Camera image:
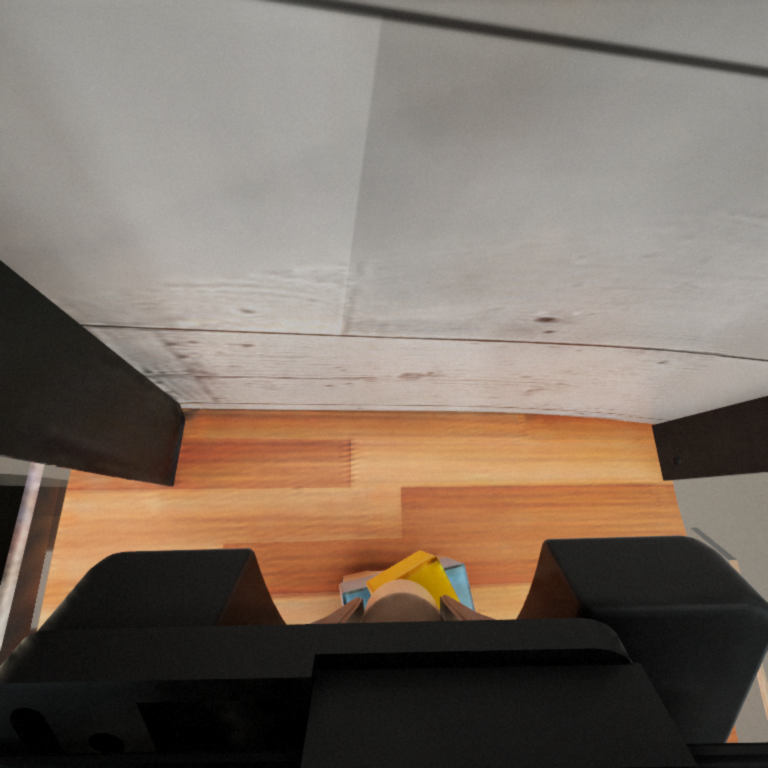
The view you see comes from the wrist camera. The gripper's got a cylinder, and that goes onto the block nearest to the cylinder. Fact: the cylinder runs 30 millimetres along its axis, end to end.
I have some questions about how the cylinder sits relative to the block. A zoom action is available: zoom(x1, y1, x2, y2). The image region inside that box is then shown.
zoom(290, 460, 590, 760)
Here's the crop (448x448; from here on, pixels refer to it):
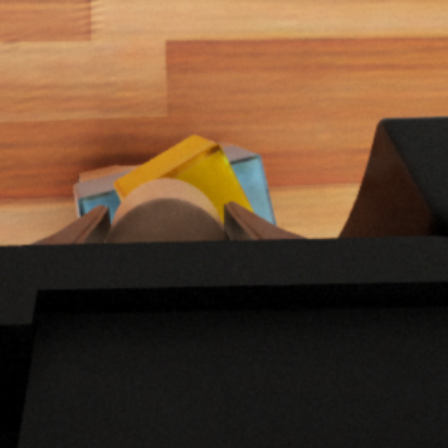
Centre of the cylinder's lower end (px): [167, 241]
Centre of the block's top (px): [198, 223]
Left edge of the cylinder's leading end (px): [109, 240]
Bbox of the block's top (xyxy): [123, 142, 272, 312]
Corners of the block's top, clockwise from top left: [123, 200], [220, 142], [272, 246], [175, 312]
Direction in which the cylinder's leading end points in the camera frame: [0.04, 0.31, 0.95]
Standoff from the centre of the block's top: 5.2 mm
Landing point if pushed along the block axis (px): [163, 235]
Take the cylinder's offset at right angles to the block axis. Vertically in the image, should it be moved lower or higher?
Higher
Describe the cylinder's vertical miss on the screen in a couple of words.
Too far down
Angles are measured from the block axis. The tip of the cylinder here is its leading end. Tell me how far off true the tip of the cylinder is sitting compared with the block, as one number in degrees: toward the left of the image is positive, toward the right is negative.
-11°
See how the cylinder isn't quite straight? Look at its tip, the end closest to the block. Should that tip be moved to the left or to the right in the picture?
Left
